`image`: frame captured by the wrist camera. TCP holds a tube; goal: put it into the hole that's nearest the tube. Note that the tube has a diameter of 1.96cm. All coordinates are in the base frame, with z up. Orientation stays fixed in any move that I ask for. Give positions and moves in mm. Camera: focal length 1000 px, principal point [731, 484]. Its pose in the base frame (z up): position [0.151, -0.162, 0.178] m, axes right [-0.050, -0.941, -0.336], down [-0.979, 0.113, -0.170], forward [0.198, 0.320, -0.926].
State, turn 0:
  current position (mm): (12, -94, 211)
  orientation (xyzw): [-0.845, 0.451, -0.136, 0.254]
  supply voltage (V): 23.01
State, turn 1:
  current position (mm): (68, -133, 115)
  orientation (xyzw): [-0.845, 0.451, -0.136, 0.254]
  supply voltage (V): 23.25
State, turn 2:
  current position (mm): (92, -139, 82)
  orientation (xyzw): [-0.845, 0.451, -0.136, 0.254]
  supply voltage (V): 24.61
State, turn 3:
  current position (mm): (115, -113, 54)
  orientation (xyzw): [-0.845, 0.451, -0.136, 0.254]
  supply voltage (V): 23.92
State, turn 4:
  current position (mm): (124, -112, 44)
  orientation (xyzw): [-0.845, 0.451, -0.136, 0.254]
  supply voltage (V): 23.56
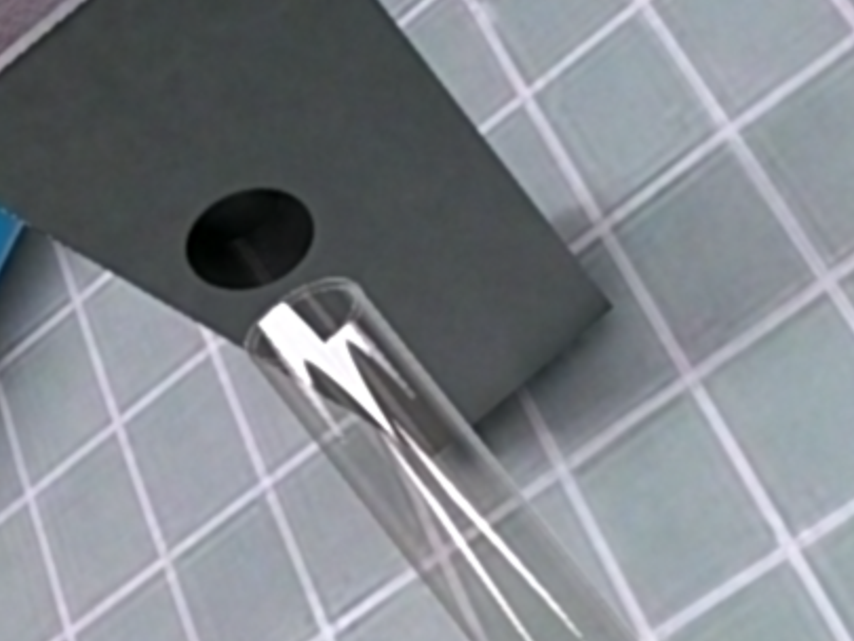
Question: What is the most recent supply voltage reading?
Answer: 23.56 V
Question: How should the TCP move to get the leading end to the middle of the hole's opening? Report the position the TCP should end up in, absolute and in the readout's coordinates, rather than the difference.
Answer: (141, -98, 41)
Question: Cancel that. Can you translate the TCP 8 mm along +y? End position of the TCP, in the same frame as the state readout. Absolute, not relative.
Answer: (124, -104, 44)
